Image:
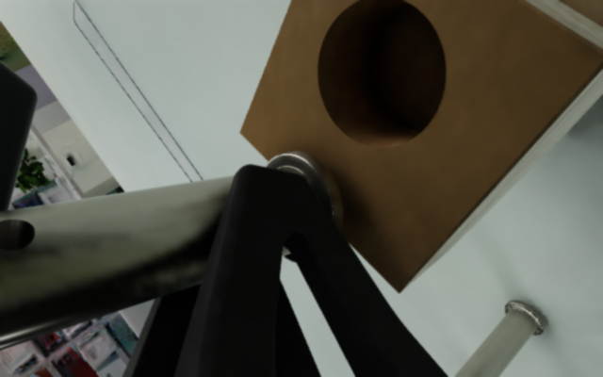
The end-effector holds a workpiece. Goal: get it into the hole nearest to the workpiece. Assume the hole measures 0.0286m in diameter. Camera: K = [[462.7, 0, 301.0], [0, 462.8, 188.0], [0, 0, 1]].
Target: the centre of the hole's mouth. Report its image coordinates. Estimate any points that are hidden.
(375, 75)

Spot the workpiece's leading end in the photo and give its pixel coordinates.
(302, 206)

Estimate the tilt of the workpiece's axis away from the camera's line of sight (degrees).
47

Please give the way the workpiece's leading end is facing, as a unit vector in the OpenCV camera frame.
[0.71, -0.15, 0.69]

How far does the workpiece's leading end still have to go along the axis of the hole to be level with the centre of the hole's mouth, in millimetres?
4.6 mm

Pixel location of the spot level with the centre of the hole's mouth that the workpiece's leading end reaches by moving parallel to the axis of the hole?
(314, 200)

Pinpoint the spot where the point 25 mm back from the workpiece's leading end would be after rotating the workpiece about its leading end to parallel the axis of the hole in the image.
(217, 244)

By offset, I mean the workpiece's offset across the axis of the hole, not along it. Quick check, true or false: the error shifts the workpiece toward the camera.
False

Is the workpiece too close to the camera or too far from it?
Too far

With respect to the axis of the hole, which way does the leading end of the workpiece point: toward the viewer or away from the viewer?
toward

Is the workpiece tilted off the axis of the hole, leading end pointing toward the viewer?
yes

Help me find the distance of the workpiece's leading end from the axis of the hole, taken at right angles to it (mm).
33.3
